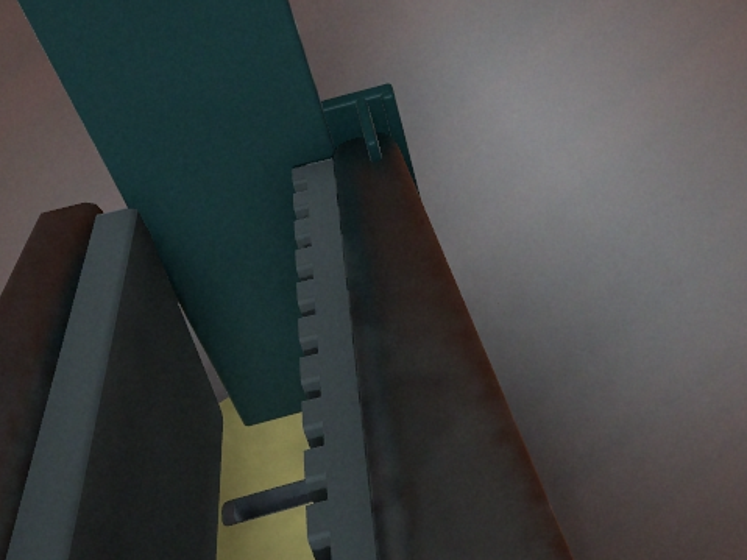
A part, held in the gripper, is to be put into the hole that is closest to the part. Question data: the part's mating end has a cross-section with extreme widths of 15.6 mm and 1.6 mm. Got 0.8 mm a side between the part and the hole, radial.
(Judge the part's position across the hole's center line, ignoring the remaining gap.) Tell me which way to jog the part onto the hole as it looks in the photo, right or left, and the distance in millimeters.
Left, 3.8 millimeters
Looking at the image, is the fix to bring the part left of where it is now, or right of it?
The fix is to bring it left.
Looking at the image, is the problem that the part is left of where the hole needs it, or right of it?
It's right of it.
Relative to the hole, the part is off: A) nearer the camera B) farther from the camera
A
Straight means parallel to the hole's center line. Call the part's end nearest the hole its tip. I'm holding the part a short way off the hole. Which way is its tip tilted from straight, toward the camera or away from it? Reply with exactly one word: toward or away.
away
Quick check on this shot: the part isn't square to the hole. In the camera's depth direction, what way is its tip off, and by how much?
Away from the camera, 14.1°
